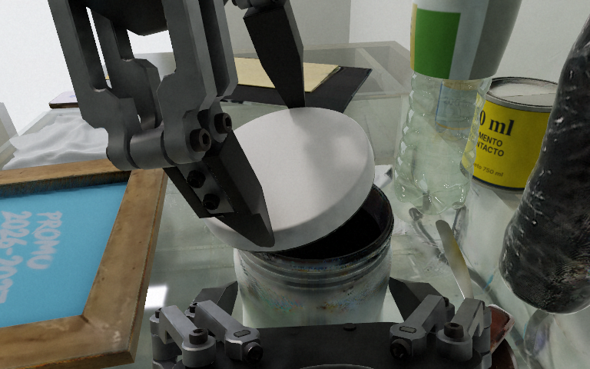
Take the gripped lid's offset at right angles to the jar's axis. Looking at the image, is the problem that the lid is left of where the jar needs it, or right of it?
It's left of it.

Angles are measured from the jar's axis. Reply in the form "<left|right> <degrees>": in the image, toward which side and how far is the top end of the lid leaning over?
left 14

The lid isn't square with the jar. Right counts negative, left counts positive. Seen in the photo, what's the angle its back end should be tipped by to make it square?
-14°

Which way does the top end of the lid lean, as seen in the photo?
Left

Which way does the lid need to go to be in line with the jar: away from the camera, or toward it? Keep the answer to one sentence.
It needs to go away from the camera.

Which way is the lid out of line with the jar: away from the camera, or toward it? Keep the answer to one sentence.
It is out of line toward the camera.

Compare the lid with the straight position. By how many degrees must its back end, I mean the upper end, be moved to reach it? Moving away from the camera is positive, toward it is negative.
+11°

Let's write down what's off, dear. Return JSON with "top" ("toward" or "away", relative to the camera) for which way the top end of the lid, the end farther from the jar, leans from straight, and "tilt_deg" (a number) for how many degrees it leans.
{"top": "toward", "tilt_deg": 11}
